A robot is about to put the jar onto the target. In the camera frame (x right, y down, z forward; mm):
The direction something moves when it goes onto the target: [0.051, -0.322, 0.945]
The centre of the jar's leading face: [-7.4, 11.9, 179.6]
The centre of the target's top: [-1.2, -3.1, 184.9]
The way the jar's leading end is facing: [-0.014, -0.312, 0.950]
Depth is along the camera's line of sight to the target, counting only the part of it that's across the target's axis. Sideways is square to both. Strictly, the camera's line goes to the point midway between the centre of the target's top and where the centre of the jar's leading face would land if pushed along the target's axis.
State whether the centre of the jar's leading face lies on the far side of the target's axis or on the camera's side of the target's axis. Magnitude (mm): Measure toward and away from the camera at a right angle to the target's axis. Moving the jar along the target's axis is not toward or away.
far side, 13 mm
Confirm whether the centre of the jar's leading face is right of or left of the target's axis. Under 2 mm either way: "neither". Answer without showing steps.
left
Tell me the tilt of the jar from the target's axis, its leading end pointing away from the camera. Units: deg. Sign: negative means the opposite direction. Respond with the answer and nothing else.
1
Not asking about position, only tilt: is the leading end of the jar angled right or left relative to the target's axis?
left
